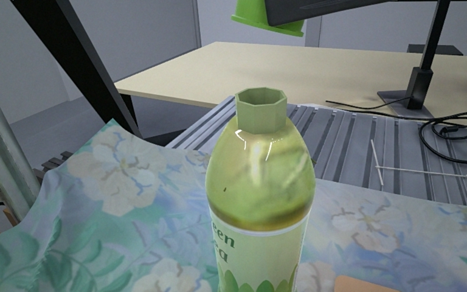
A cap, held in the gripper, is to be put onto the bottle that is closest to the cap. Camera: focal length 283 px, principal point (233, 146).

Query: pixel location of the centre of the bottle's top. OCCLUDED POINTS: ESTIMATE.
(260, 95)
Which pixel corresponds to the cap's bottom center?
(266, 27)
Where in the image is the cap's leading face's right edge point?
(302, 36)
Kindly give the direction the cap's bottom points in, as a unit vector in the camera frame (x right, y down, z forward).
[-0.21, 0.87, 0.44]
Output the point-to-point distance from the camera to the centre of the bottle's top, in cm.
14.6 cm
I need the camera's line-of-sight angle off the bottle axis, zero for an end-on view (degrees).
68°
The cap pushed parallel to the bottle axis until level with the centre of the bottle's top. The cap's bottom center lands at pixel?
(265, 94)
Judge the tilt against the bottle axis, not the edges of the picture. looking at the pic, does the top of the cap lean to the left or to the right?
right
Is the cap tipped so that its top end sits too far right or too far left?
right
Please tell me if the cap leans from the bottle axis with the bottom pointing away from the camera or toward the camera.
toward
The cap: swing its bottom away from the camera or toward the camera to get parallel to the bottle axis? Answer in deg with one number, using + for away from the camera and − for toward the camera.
6
